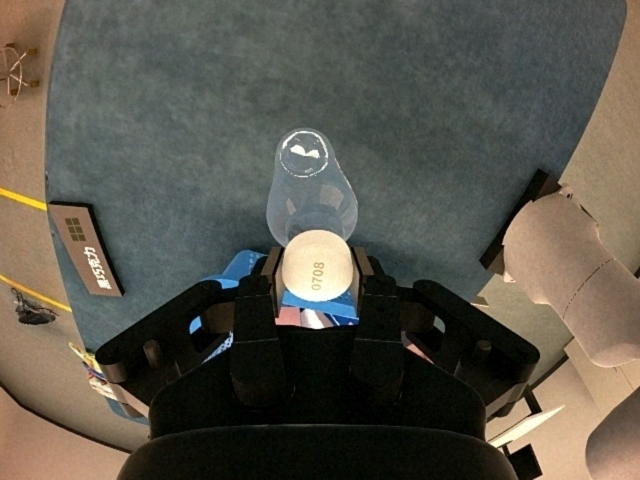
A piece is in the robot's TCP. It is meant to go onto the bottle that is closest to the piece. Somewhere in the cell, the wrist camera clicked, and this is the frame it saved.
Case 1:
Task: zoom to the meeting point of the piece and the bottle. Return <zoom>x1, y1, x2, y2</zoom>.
<zoom>260, 200, 360, 300</zoom>
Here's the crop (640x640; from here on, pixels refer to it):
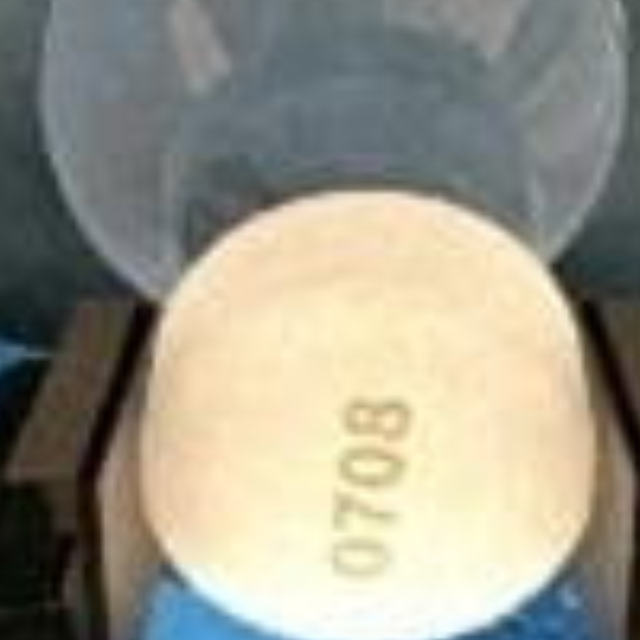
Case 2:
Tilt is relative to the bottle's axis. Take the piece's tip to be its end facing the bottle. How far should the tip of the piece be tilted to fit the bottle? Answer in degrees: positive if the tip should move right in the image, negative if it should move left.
-4°
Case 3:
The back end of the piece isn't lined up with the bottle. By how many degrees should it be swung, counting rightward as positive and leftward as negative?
+4°
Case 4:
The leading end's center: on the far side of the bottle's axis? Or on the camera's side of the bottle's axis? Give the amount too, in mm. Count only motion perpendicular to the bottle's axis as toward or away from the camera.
far side, 4.6 mm
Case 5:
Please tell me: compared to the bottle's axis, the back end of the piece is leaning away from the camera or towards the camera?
towards
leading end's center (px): (367, 368)
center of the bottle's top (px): (363, 295)
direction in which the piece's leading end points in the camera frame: [-0.01, -0.53, 0.85]
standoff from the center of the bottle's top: 4.2 mm
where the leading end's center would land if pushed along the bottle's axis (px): (363, 338)
